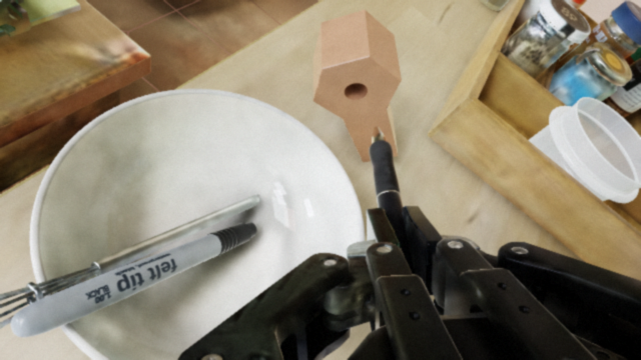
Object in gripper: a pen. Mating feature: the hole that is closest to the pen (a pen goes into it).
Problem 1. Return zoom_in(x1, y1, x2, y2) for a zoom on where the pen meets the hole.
zoom_in(300, 30, 480, 210)
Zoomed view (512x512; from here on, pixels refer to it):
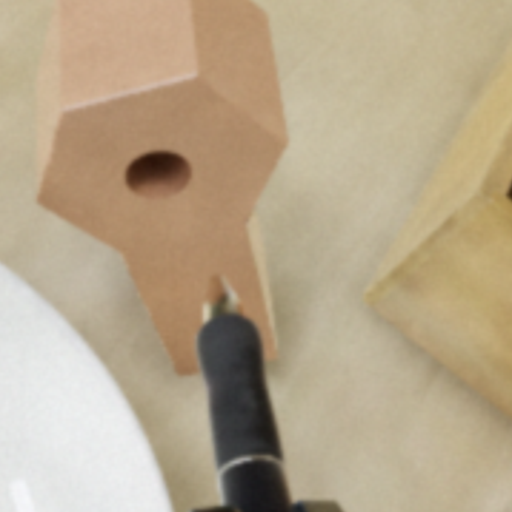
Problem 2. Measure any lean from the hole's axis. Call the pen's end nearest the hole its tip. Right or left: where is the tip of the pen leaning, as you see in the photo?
left
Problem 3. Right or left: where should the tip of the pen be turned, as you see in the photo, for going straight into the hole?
right
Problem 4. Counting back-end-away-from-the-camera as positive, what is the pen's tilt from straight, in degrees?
-7 degrees
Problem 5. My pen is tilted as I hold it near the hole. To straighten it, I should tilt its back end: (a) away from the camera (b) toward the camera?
a
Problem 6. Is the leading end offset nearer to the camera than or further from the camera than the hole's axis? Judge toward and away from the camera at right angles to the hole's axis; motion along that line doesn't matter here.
Nearer
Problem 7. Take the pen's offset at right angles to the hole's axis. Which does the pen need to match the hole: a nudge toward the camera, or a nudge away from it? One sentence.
It needs a nudge away from the camera.
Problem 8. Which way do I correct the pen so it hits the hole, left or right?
left
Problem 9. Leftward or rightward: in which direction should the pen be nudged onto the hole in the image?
Leftward
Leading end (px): (217, 278)
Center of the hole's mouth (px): (158, 175)
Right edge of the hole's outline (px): (191, 171)
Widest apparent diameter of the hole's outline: 67 px
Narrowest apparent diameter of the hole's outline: 47 px
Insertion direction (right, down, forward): [-0.01, -0.86, 0.51]
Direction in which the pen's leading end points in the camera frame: [-0.03, -0.79, 0.61]
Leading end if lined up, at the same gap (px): (167, 291)
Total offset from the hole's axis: 9.9 mm
